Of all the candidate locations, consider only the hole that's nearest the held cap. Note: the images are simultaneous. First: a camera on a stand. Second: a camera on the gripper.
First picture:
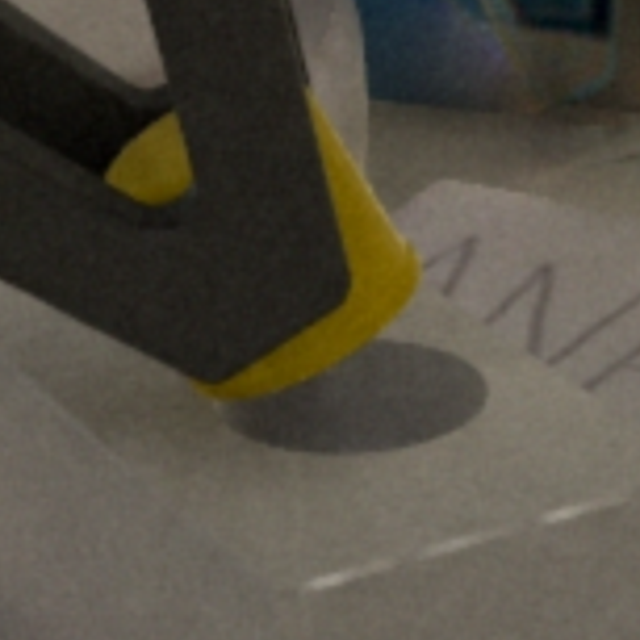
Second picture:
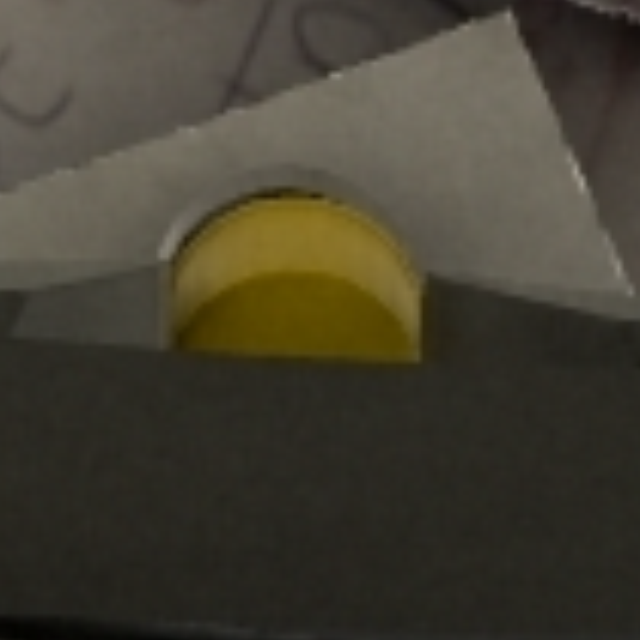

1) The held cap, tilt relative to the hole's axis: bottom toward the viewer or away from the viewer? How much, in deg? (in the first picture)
Away, 1 degree

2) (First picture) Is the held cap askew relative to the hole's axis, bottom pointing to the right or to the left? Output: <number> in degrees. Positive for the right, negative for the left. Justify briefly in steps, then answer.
Bottom at [306, 322]
10 mm back along its center line: [251, 224]
If it were straight, that would be at [300, 211]
The difference has a component of 50.1 px to the left
At about 12.13 px/mm, that's 50.1 / 12.13 = 4.1 mm
Its top leans asin(4.1 / 10) = 24° that way, so its bottom points to the right
So: 24

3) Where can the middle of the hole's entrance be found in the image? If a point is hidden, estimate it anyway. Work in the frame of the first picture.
[351, 395]

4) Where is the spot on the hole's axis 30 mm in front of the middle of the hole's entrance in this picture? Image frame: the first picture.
[336, 60]

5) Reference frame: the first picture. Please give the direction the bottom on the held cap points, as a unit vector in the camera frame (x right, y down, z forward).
[0.44, 0.82, 0.37]

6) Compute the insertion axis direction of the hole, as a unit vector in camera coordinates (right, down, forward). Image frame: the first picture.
[0.03, 0.93, 0.37]

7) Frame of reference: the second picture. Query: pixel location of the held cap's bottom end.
[292, 319]

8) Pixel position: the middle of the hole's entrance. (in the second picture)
[285, 290]

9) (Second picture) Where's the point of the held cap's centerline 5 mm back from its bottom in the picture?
[292, 336]

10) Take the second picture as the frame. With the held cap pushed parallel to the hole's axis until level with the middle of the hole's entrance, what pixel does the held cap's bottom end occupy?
[290, 329]

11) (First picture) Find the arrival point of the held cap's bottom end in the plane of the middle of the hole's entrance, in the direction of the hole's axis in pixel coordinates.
[309, 401]

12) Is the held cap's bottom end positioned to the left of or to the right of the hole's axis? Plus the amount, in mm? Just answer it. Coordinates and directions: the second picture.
Right, 0.4 mm
